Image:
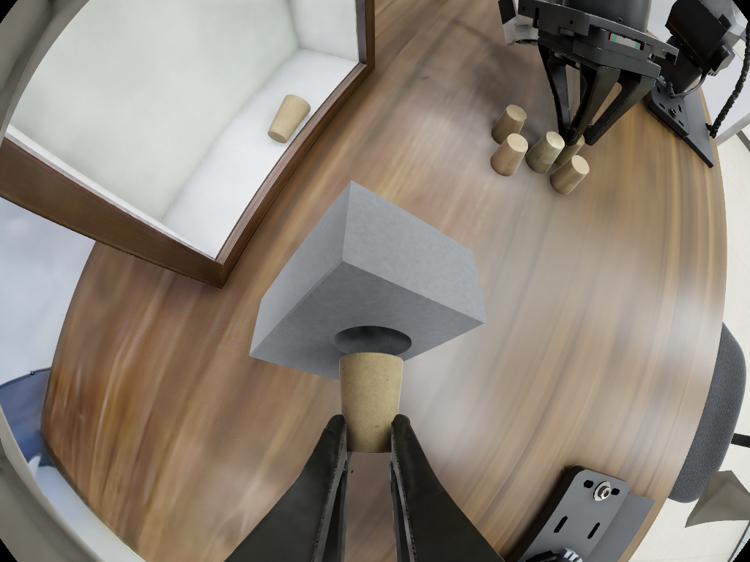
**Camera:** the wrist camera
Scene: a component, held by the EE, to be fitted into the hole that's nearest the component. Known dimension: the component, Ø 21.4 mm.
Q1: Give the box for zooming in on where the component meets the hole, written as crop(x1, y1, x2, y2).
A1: crop(260, 260, 470, 470)
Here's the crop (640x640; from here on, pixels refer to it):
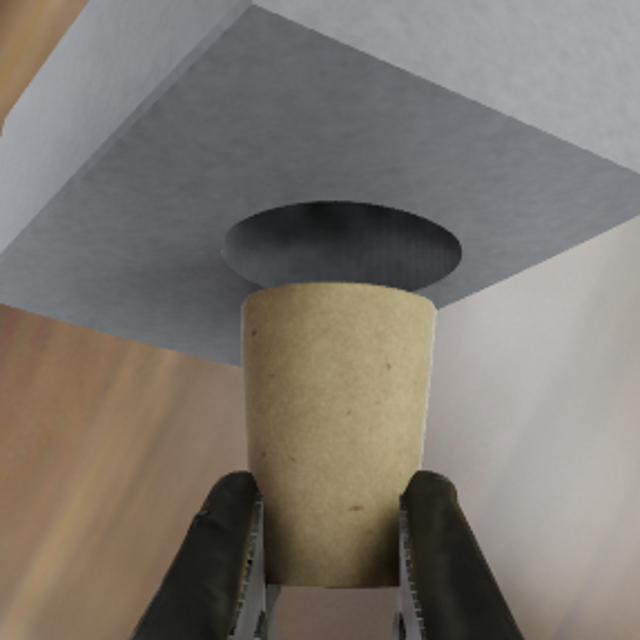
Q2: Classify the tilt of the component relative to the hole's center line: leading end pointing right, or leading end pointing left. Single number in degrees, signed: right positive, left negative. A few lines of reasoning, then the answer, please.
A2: Leading end at (338, 307)
30 mm back along its center line: (331, 581)
If it were straight, that would be at (331, 580)
The difference has a component of 0.7 px right
At about 9.94 px/mm, that's 0.7 / 9.94 = 0.1 mm
Its rear end leans asin(0.1 / 30) = 0° that way
Answer: 0
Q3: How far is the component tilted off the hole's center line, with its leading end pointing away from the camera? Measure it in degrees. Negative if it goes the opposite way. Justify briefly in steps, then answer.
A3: If it were straight, the component would be seen about 69° from end-on
It's seen about 75° from end-on
Its rear end leans 75 - 69 = 6° away from the camera, so its leading end points towards the camera
Answer: -6
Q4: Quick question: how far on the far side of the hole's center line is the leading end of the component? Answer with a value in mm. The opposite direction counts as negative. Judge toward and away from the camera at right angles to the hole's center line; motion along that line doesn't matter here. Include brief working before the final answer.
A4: Leading end at (338, 307), hole at (341, 256)
Gap along the axis ≈ 4.9 mm
Pushed straight in, it lands at (339, 267)
Its miss has a component of 11.1 px away from the camera
Scale that way ≈ 3.6 px/mm
Offset = 11.1 / 3.6 = 3.1 mm
Answer: +3.1
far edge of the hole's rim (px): (339, 300)
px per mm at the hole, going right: 9.2
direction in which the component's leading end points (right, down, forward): [0.02, -0.87, 0.49]
